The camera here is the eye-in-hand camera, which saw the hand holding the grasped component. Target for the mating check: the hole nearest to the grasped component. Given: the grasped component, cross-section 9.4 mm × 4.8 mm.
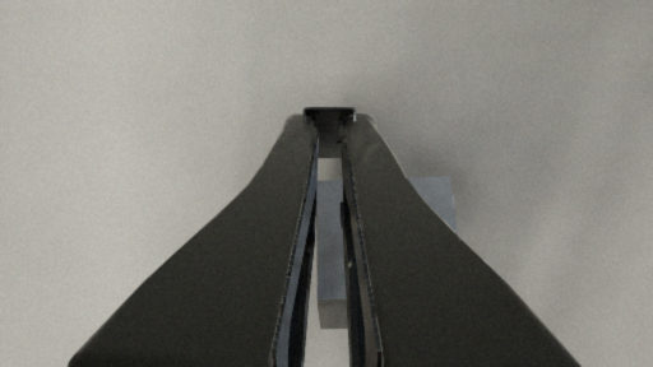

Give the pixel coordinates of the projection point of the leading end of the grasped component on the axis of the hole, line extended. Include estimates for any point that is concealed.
(365, 167)

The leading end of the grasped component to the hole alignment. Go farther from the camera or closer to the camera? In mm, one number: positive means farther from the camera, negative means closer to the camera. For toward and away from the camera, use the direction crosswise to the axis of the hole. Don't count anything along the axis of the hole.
-0.3

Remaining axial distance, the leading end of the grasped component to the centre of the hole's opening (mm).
19.6 mm

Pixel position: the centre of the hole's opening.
(364, 214)

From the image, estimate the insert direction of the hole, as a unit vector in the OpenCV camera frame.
[0.04, 0.51, 0.86]

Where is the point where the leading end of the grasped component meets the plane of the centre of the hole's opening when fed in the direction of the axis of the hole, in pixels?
(333, 213)

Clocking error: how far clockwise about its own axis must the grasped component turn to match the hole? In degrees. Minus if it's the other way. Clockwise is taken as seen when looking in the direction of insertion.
-2

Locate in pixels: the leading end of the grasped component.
(331, 167)

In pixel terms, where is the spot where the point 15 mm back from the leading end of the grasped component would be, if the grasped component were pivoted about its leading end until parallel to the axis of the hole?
(328, 124)

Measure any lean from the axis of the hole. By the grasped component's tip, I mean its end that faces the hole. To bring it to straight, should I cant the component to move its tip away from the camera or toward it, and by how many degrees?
Tip toward the camera, 8°

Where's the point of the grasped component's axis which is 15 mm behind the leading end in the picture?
(330, 134)
